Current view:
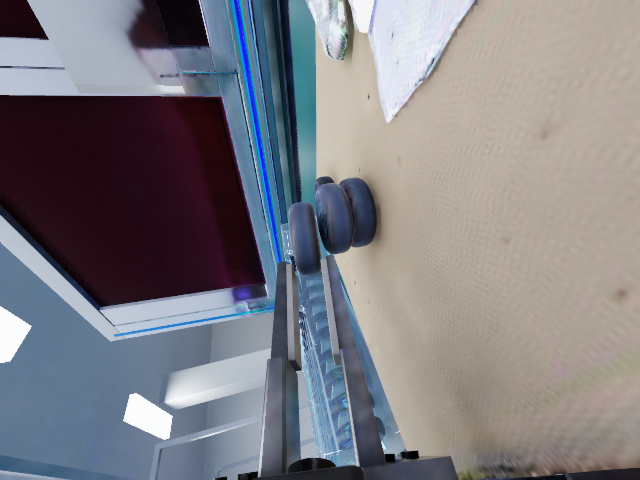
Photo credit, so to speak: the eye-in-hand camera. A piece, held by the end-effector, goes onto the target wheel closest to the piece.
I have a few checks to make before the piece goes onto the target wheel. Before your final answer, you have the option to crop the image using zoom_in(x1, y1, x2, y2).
zoom_in(240, 150, 410, 320)
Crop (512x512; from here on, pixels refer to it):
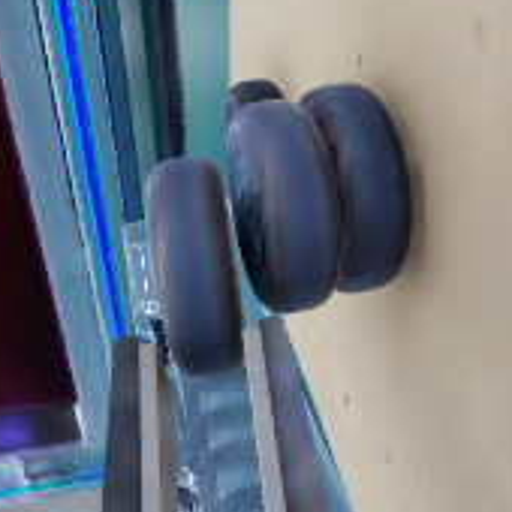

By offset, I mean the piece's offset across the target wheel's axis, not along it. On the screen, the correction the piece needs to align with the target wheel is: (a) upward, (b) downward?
(a) upward

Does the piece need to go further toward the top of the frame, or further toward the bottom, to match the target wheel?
Further toward the top

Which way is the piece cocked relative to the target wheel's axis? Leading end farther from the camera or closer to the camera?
closer

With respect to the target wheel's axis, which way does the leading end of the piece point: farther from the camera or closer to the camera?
closer

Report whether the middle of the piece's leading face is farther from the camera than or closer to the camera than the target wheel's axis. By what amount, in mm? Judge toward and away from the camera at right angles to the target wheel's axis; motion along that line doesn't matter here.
Can't tell exactly from this view: probably between 16.0 mm closer and 2.0 mm closer. A closer look or another angle would help.

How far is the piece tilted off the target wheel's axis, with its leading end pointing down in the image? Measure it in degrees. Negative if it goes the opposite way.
1.3
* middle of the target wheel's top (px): x=245, y=213
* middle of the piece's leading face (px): x=235, y=261
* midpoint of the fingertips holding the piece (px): x=205, y=361
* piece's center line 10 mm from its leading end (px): x=185, y=269
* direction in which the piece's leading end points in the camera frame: [0.99, -0.15, -0.01]
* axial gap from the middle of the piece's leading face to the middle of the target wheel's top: 4.4 mm
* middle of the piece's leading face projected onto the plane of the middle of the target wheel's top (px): x=256, y=258
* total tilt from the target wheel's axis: 10.5°
